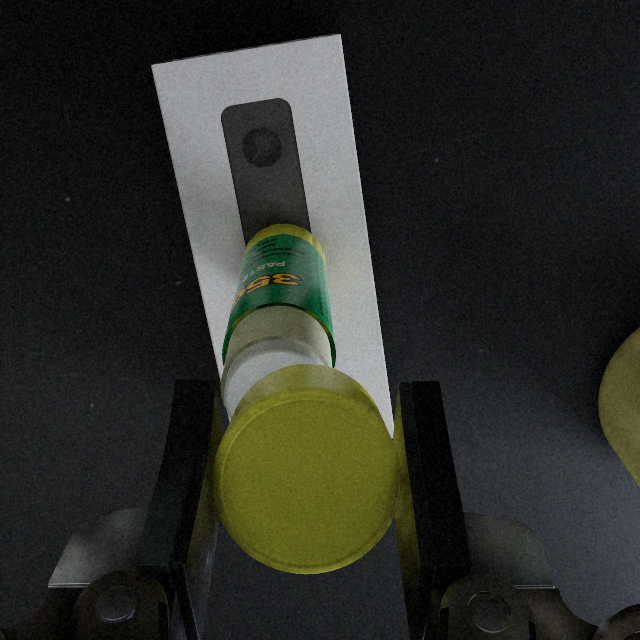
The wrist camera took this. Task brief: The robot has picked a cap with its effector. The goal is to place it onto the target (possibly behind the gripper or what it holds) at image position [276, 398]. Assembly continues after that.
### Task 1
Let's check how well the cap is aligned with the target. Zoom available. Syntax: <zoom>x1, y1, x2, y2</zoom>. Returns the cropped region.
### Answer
<zoom>100, 250, 490, 640</zoom>
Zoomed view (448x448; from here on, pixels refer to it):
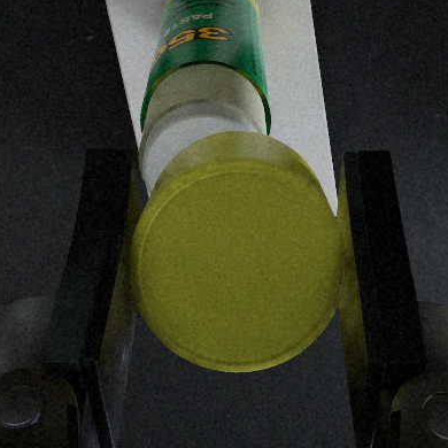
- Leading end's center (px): (237, 219)
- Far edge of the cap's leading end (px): (235, 307)
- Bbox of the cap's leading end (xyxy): [148, 130, 327, 307]
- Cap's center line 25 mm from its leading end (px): (237, 260)
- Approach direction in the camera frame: [-0.03, -0.35, 0.94]
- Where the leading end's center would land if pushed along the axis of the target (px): (236, 146)

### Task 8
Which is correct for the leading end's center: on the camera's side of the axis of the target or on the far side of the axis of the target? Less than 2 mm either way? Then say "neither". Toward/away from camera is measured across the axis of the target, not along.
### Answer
Camera's side

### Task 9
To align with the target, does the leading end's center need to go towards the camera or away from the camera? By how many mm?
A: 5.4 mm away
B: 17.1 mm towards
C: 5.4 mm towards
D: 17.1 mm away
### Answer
A

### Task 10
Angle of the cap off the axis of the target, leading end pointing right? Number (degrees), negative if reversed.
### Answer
+1.0

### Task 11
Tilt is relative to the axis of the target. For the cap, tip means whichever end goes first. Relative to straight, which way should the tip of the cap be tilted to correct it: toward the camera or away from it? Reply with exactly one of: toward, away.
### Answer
toward

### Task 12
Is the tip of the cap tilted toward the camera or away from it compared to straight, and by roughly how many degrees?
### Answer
Away from the camera, 16.5°
